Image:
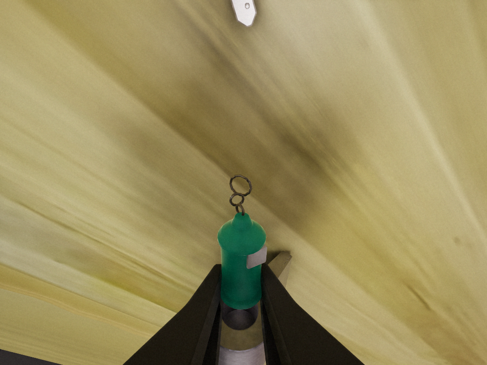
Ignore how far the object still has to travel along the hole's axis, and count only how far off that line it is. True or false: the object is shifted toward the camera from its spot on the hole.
True

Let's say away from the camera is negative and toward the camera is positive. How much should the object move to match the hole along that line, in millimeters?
-9 mm

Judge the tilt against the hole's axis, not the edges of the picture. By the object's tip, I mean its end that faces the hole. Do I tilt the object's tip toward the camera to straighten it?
No.
